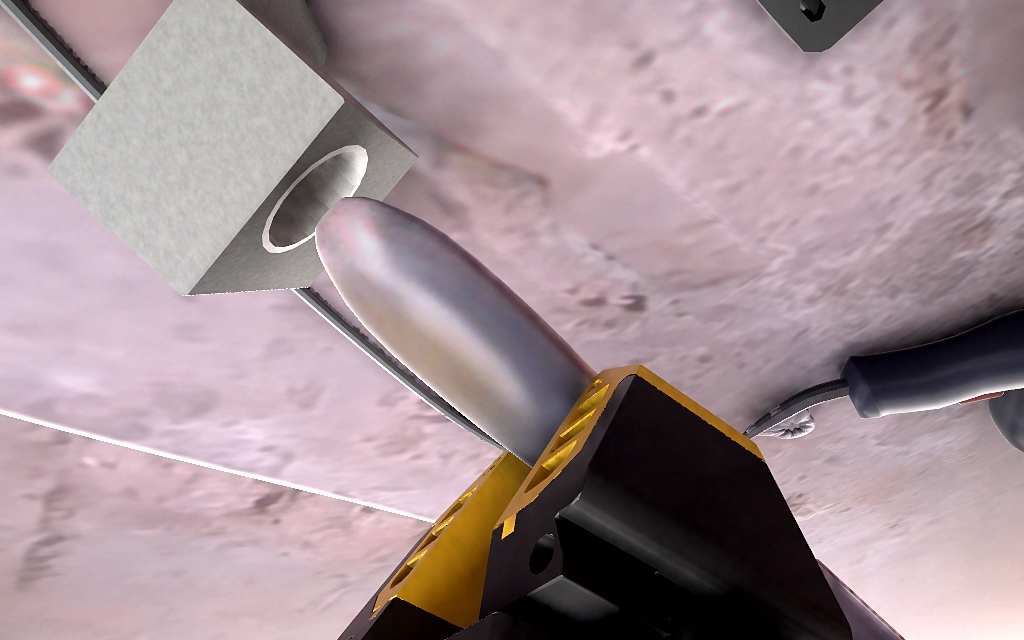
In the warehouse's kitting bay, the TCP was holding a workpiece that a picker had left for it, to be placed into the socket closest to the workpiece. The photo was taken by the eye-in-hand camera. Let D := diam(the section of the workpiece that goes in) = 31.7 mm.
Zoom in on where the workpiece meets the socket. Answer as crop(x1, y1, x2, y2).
crop(70, 120, 540, 590)
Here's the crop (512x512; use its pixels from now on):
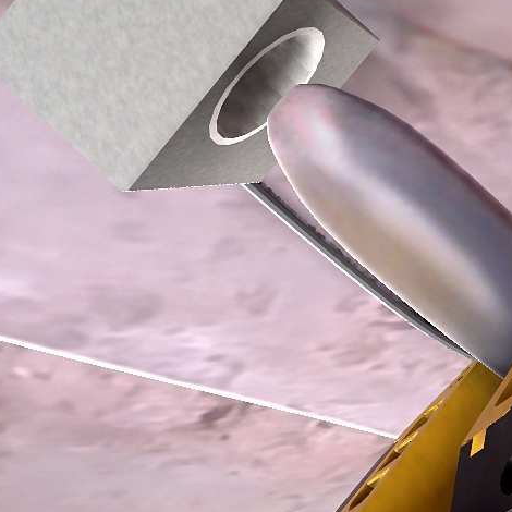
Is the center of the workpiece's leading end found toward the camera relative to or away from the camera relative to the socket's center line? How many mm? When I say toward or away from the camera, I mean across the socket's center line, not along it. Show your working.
Leading end at (284, 102), socket at (269, 87)
Gap along the axis ≈ 8.6 mm
Pushed straight in, it lands at (257, 77)
Its miss has a component of 15.9 px toward the camera
Scale that way ≈ 1.65 px/mm
Offset = 15.9 / 1.65 = 9.6 mm
Answer: toward, 9.6 mm
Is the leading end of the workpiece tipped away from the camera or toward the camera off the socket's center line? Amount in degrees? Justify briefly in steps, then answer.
If it were straight, the workpiece would be seen about 71° from end-on
It's seen about 78° from end-on
Its tail end leans 78 - 71 = 7° away from the camera, so its leading end points toward the camera
Answer: toward, 7 degrees
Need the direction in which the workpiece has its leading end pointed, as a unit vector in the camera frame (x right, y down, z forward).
[-0.74, -0.67, -0.12]
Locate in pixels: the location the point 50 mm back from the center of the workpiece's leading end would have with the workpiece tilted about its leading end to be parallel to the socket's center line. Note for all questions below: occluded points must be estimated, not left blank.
(444, 248)
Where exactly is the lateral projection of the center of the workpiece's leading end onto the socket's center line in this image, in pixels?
(295, 111)
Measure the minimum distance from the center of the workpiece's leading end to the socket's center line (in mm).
9.6 mm
